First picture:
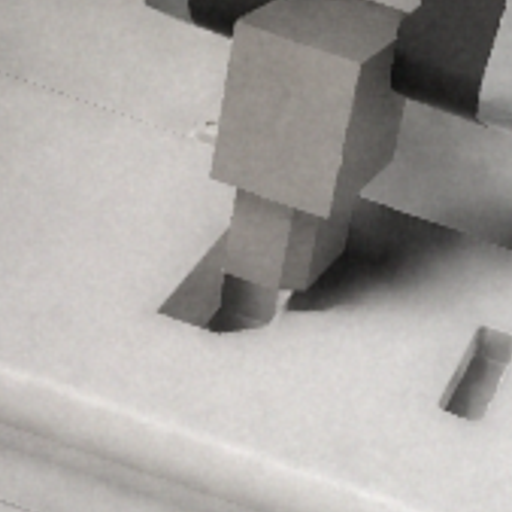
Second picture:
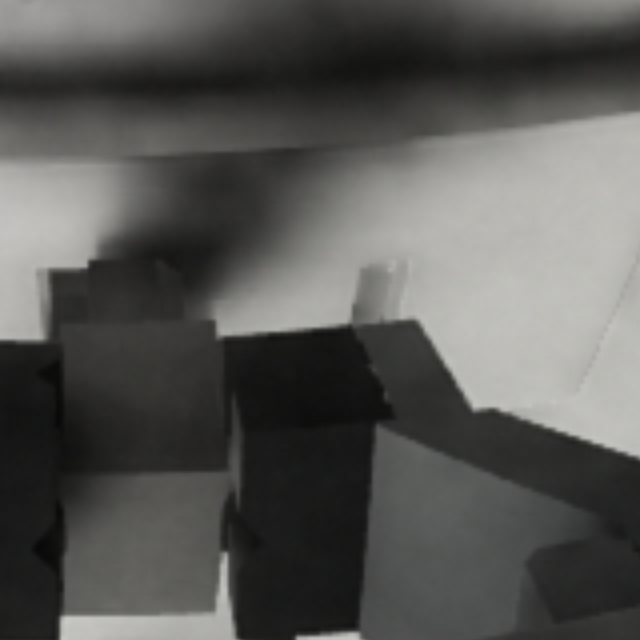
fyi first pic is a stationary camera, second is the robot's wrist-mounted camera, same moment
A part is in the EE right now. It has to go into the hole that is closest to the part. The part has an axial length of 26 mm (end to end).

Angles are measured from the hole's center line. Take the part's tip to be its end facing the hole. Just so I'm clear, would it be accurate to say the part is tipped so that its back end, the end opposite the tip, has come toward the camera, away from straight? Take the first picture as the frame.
No
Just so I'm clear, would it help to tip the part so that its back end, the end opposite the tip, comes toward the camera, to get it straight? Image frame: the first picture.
Yes
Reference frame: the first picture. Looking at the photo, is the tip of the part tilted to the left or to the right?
To the left.
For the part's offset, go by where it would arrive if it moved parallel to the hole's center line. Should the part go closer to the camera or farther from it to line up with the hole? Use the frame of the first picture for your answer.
Closer
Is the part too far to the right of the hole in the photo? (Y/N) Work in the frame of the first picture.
Y
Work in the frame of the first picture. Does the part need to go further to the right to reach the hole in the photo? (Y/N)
N
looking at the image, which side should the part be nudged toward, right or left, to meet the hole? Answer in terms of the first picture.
left
